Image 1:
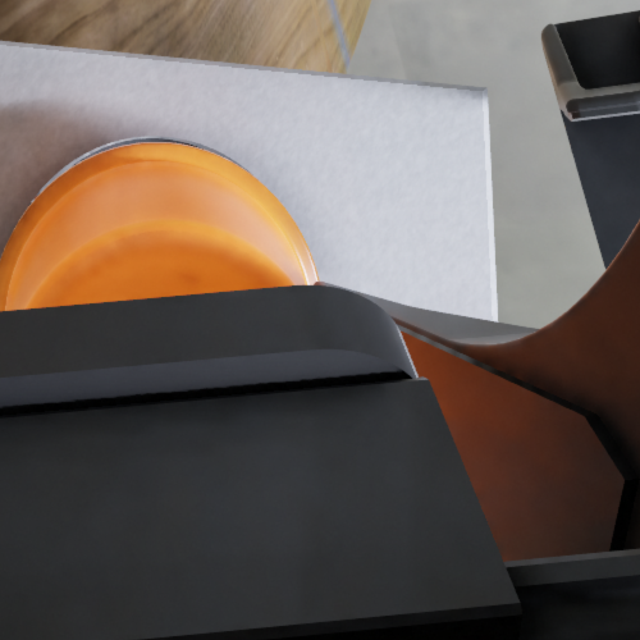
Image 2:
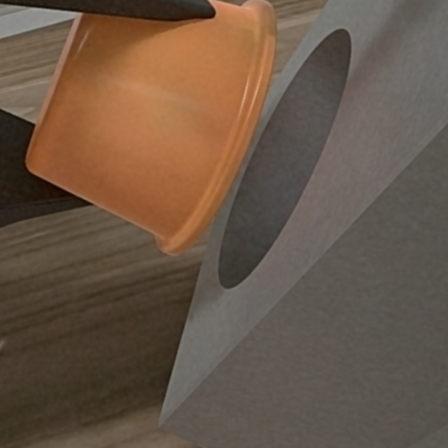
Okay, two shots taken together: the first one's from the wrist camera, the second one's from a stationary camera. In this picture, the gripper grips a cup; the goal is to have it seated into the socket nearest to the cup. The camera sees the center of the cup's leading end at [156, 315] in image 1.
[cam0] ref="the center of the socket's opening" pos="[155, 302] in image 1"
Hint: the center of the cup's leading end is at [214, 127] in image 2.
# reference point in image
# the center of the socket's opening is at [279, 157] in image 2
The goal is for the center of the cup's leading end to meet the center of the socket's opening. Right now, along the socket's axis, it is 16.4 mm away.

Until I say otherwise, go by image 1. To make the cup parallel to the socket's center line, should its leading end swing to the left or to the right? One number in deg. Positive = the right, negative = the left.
1

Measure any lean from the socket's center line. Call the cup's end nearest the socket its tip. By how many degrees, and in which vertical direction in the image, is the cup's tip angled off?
8° up

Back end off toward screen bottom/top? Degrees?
Toward screen bottom, 8°
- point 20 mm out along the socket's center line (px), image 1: [157, 320]
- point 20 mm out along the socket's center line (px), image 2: [200, 121]
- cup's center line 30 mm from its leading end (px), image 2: [94, 82]
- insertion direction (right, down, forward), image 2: [0.91, 0.41, -0.02]
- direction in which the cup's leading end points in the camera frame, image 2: [0.93, 0.34, 0.10]
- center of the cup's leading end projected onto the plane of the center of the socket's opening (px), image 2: [279, 156]
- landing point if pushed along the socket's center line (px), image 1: [155, 301]

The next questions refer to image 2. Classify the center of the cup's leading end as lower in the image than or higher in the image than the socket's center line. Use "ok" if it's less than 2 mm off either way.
ok
